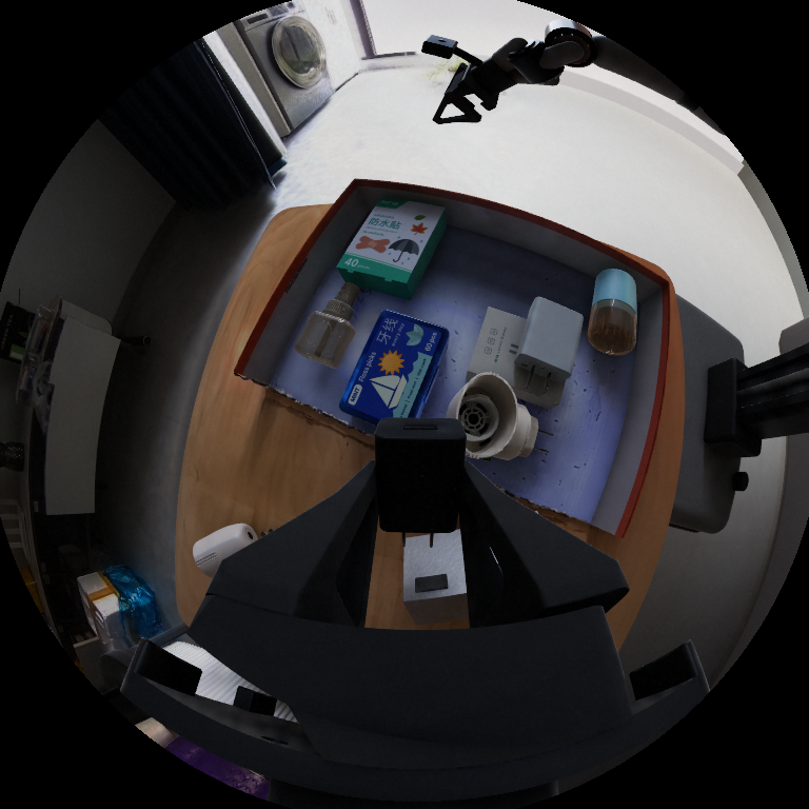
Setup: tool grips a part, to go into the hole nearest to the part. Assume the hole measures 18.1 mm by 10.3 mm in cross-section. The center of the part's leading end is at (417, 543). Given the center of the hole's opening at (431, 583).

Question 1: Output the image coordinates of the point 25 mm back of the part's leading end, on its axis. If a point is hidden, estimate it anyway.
(418, 502)

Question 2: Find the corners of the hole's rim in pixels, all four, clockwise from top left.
(414, 577), (446, 573), (448, 588), (415, 593)

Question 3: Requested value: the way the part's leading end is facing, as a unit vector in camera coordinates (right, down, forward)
[0.00, 0.95, 0.31]

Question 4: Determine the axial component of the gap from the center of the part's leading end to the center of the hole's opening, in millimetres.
36.5

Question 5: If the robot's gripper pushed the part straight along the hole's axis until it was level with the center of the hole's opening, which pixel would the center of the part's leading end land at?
(430, 580)

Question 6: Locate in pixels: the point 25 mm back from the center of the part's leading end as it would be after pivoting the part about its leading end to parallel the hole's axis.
(405, 507)

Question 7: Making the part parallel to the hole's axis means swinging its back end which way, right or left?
left

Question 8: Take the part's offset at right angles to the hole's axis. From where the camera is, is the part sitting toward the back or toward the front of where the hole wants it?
back

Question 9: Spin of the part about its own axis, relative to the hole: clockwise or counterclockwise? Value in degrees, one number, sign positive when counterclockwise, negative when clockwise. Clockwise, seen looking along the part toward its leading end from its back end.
-1.6

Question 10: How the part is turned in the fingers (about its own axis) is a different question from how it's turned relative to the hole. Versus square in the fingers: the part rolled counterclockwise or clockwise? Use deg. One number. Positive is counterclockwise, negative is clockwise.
-0.7

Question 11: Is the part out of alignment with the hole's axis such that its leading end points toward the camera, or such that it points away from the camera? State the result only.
toward

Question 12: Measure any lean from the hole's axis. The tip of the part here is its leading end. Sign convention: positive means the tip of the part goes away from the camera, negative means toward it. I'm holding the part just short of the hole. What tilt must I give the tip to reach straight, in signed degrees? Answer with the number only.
3.2
